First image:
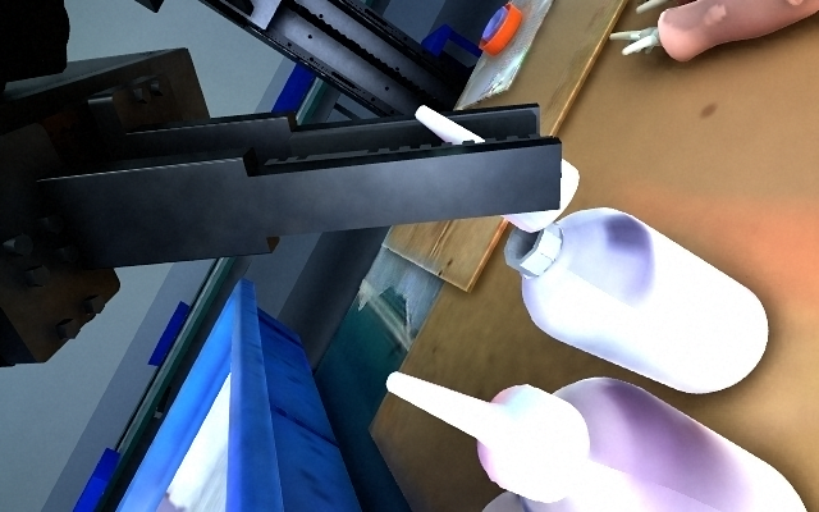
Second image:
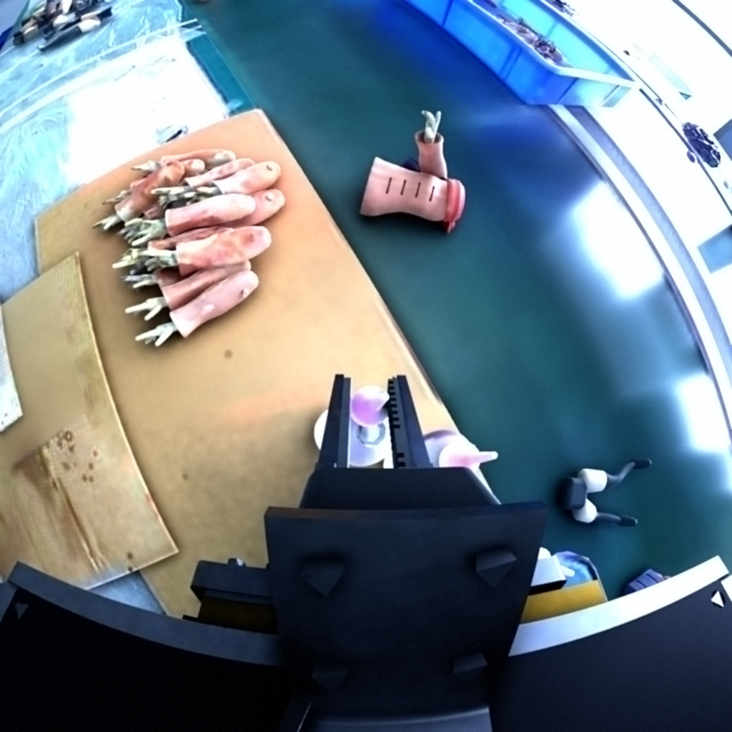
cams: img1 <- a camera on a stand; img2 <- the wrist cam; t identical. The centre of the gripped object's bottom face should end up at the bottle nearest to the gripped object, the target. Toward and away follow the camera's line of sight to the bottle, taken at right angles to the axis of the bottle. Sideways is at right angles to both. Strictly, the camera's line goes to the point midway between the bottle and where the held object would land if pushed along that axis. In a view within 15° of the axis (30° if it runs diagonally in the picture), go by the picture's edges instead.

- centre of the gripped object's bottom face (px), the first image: (551, 200)
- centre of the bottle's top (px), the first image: (523, 239)
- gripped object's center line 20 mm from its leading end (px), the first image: (479, 151)
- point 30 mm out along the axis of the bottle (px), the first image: (410, 171)
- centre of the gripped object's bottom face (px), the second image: (367, 408)
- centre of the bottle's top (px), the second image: (372, 431)
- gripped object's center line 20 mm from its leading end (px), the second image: (376, 402)
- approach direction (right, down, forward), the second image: [-0.17, 0.21, 0.96]
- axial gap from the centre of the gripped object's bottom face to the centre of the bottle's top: 0 mm
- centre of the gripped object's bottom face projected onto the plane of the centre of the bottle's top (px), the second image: (367, 408)
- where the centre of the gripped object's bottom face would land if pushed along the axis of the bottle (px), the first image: (551, 201)
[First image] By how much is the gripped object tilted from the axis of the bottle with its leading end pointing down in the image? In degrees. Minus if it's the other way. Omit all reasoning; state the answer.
1
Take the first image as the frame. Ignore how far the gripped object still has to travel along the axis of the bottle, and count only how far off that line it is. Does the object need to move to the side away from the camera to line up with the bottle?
Yes
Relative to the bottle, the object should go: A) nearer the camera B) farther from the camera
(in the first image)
B
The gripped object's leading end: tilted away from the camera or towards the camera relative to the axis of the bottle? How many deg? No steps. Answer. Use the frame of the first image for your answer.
0°
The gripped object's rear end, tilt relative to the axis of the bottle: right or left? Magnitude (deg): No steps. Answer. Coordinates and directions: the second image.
1° left
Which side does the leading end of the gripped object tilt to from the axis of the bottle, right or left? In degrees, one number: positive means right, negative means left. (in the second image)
1
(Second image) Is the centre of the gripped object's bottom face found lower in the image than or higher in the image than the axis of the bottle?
higher
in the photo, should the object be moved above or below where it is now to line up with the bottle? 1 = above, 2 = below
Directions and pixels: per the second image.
2
